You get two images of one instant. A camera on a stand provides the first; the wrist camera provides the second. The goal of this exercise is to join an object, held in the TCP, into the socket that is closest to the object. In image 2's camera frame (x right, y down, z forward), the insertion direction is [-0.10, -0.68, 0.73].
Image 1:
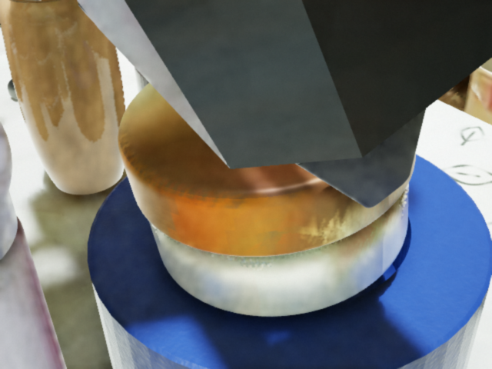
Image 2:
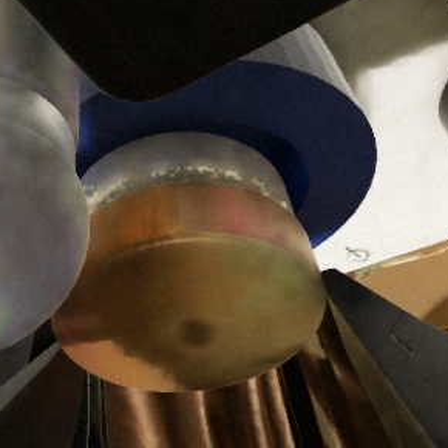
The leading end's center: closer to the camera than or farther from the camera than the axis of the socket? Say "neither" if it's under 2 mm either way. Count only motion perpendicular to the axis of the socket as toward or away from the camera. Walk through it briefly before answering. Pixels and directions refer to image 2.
Image 2: leading end at (178, 214), socket at (201, 201)
Image 1: leading end at (280, 220), socket at (286, 219)
Let g be the gap along the axis, d the offset away from image 2's camera, and s the offset to the right in image 2
s ≈ -8.0 mm
In image 2 it looks 2.7 mm out along the axis: 0.8 g + 0.6 d + 0.02 s = 2.7
In image 1 it looks -1.6 mm across the axis (right is positive): 0.95 d - 0.32 s = -1.6
Solving: g = 6.9 mm, d = -4.4 mm
=> Closer
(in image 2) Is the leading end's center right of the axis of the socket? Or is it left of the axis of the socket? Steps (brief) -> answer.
Leading end at (178, 214), socket at (201, 201)
Gap along the axis ≈ 6.8 mm
Pushed straight in, it lands at (176, 197)
Its miss has a component of 24.6 px left
Scale that way ≈ 3.05 px/mm
Offset = 24.6 / 3.05 = 8.1 mm
=> Left
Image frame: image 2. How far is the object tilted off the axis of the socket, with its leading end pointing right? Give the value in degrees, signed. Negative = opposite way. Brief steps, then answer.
Leading end at (178, 214)
30 mm back along its center line: (187, 297)
If it were straight, that would be at (191, 303)
The difference has a component of 3.1 px left
At about 3.67 px/mm, that's 3.1 / 3.67 = 0.8 mm
Its back end leans asin(0.8 / 30) = 2° that way, so its leading end points right
=> 2
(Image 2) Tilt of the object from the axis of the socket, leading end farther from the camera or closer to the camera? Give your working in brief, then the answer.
If it were straight, the object would be seen about 54° from end-on
It's seen about 47° from end-on
Its back end leans 54 - 47 = 7° closer to the camera, so its leading end points farther from the camera
=> Farther
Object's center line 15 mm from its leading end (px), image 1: (274, 178)
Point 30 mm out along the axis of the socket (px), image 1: (287, 131)
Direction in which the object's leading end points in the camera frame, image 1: [0.14, 0.77, 0.62]
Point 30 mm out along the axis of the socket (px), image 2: (217, 284)
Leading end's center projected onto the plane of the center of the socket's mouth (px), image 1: (280, 239)
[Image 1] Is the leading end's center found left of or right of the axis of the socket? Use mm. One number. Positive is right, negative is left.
-1.6
